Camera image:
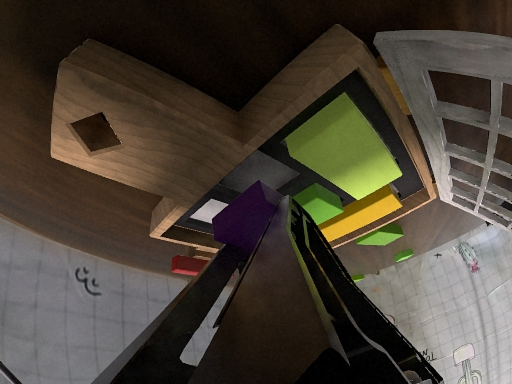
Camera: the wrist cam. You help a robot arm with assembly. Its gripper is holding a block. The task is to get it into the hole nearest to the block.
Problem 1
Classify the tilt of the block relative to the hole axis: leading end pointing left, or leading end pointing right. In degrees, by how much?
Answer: Left, 7°
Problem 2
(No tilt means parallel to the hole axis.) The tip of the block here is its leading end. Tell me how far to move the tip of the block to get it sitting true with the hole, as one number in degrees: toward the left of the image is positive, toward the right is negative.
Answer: -7°
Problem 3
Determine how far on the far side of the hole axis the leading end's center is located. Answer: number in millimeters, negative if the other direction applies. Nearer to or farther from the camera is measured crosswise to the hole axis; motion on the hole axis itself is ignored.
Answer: 4
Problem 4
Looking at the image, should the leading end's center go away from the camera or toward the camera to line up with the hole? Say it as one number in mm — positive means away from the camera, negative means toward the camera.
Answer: -4
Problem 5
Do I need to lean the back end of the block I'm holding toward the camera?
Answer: No.
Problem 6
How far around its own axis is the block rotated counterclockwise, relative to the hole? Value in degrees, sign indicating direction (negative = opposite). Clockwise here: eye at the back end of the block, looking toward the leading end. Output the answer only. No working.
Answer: -7
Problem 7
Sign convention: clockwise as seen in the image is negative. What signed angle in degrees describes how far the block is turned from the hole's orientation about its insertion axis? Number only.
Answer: -7
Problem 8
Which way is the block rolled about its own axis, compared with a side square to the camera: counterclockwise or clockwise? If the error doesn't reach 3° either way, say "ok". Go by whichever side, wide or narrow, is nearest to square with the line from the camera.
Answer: Counterclockwise
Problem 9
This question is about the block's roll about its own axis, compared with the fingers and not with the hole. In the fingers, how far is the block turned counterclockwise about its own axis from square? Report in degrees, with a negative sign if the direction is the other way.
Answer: 0
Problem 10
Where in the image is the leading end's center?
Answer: (256, 212)
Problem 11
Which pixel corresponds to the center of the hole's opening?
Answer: (259, 182)
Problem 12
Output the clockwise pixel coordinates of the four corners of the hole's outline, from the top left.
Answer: (211, 188), (256, 149), (306, 177), (261, 206)
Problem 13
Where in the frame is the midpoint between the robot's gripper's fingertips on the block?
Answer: (264, 229)
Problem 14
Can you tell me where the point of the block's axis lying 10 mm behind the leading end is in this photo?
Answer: (261, 231)
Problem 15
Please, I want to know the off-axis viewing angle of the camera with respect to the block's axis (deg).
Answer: 52°
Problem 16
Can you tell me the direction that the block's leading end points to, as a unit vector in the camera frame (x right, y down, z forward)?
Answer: [-0.21, -0.71, 0.68]
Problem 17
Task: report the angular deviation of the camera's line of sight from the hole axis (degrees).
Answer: 55°
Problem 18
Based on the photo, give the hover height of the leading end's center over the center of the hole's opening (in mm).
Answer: 12 mm
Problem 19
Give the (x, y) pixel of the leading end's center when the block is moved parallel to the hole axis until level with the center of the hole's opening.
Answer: (253, 188)
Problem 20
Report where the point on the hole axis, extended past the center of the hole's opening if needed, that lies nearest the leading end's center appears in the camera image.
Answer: (262, 206)
